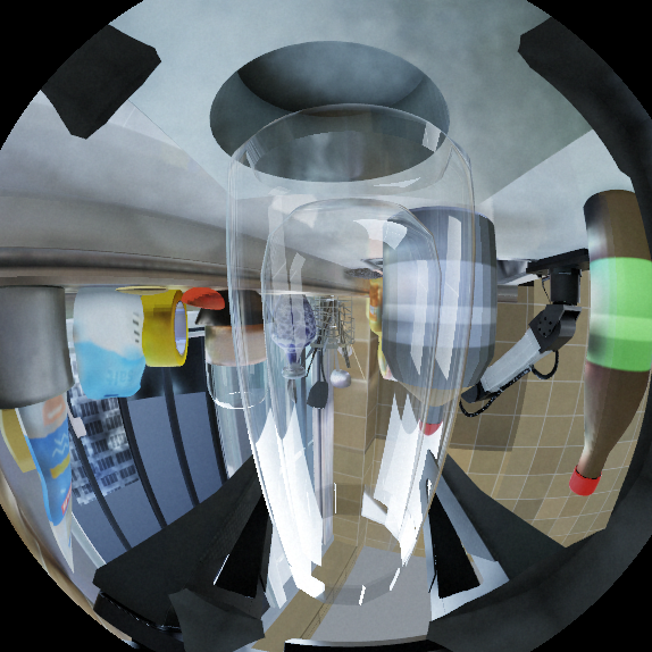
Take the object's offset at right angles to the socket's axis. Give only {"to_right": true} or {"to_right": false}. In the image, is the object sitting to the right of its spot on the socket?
{"to_right": true}
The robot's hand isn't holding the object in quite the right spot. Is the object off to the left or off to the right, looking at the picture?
It's off to the right.
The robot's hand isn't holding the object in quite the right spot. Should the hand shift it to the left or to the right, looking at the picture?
It should shift it to the left.
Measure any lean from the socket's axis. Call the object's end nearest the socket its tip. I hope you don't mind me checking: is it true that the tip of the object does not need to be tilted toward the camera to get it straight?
Yes
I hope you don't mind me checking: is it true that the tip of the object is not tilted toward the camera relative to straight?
No
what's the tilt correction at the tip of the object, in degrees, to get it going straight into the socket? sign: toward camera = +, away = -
-9°
